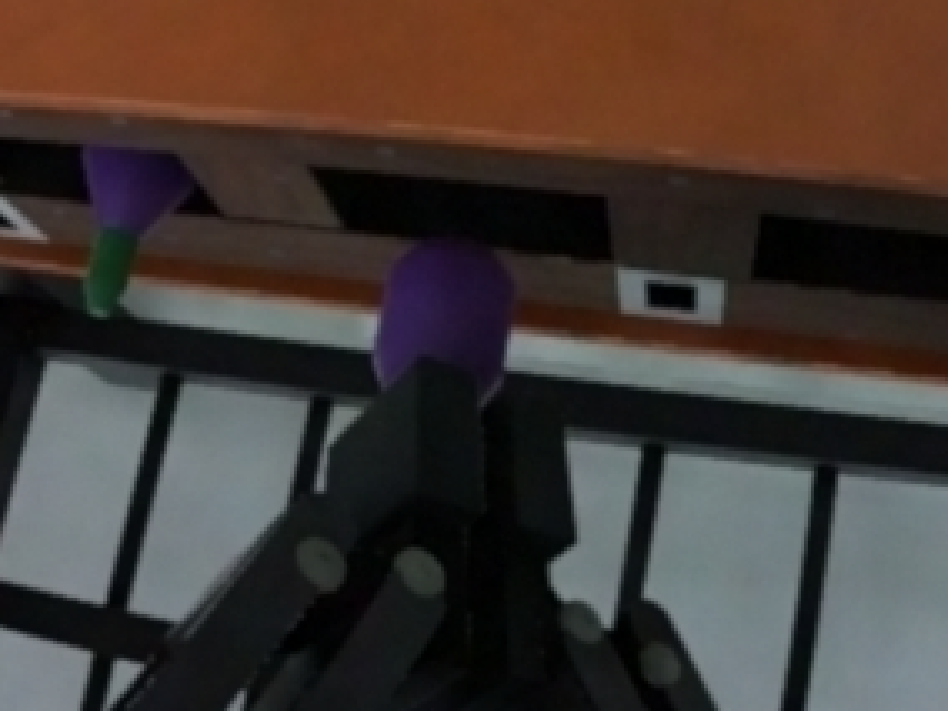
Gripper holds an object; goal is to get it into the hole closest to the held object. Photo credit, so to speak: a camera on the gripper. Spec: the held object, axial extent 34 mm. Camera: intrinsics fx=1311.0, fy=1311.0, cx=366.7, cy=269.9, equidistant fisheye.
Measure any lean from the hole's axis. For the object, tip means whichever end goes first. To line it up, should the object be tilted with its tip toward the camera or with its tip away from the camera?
Tilt it 7° with its tip toward the camera.
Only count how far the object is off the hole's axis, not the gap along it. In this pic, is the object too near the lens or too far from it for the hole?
Too near
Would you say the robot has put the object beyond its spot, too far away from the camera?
No
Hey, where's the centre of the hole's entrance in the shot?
[462, 216]
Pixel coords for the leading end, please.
[458, 257]
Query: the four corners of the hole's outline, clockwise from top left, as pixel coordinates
[296, 163], [607, 195], [615, 266], [340, 234]
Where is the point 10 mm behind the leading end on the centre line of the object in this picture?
[443, 333]
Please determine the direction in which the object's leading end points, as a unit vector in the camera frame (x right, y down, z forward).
[0.20, -0.88, 0.43]
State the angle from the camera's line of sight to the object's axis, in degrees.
63
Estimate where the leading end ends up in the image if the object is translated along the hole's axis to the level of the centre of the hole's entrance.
[468, 208]
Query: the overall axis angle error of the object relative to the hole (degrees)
7
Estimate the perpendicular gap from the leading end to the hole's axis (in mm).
3.1
